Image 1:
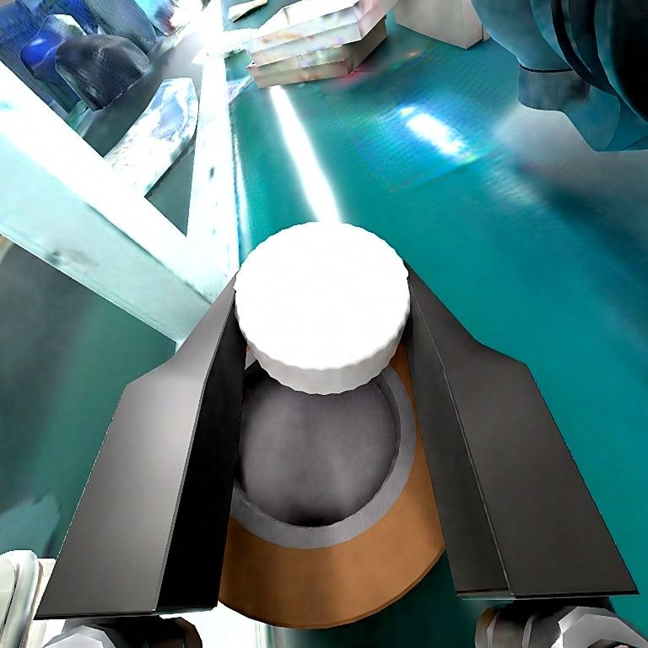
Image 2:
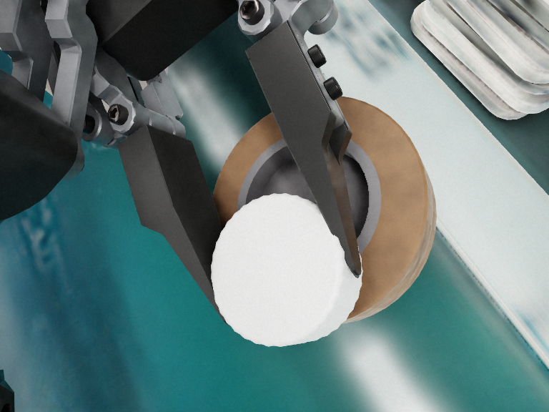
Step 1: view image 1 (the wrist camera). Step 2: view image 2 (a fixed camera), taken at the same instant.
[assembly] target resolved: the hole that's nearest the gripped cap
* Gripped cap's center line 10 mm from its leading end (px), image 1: (322, 297)
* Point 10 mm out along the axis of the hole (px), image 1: (305, 410)
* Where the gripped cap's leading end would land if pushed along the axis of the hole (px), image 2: (311, 273)

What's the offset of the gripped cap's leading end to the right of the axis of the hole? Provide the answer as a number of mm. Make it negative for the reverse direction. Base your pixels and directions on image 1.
7
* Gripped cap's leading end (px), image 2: (296, 271)
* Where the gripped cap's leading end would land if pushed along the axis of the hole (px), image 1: (325, 339)
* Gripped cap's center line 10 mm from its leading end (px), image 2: (279, 267)
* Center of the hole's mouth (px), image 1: (308, 421)
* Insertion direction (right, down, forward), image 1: [0.03, 0.50, 0.87]

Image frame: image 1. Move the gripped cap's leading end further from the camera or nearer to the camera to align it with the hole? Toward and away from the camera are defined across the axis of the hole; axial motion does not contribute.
Nearer

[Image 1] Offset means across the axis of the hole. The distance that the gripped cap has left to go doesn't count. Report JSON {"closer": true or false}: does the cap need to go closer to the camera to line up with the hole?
{"closer": true}
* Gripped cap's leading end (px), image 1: (324, 320)
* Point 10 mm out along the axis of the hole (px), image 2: (286, 195)
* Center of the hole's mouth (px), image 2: (301, 203)
